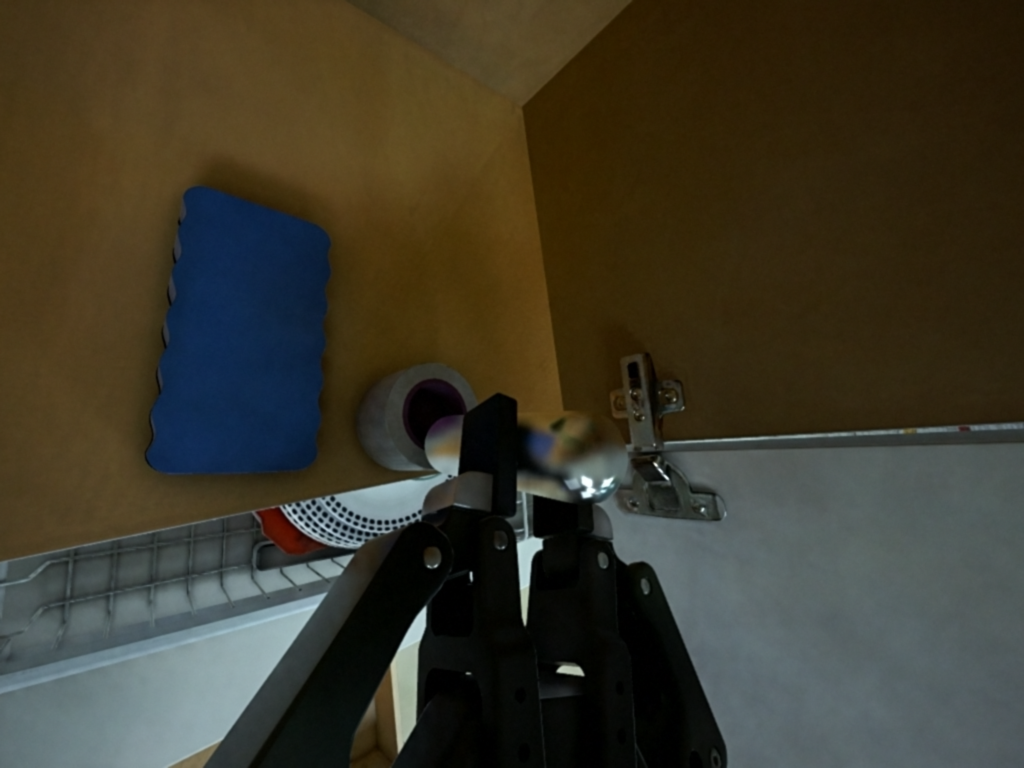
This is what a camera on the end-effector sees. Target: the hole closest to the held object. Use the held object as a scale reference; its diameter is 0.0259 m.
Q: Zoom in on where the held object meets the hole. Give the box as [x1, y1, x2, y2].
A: [340, 300, 680, 640]
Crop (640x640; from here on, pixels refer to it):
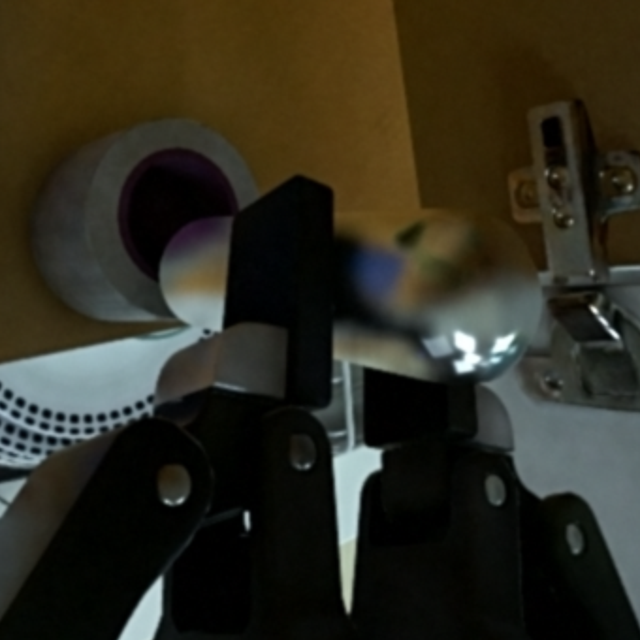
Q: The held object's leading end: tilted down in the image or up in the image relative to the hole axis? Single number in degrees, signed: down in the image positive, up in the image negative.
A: -4
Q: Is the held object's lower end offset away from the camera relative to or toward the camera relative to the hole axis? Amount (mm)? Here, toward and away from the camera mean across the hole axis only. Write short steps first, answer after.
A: Leading end at [208, 272], hole at [182, 216]
Gap along the axis ≈ 10.1 mm
Pushed straight in, it lands at [185, 273]
Its miss has a component of 3.4 px toward the camera
Scale that way ≈ 3.48 px/mm
Offset = 3.4 / 3.48 = 1.0 mm
Final answer: 1.0 mm toward
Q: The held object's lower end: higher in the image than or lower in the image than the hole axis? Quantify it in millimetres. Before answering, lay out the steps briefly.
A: Leading end at [208, 272], hole at [182, 216]
Gap along the axis ≈ 10.1 mm
Pushed straight in, it lands at [185, 273]
Its miss has a component of 57.1 px down in the image
Scale that way ≈ 4.03 px/mm
Offset = 57.1 / 4.03 = 14.2 mm
Final answer: 14.2 mm lower
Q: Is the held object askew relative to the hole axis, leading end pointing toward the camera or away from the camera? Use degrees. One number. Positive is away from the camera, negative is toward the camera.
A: 8
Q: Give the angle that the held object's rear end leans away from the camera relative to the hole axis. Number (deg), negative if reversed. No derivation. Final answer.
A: -8
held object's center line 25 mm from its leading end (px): [260, 276]
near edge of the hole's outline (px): [127, 222]
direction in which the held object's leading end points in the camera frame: [-0.57, 0.08, 0.82]
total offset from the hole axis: 14.2 mm
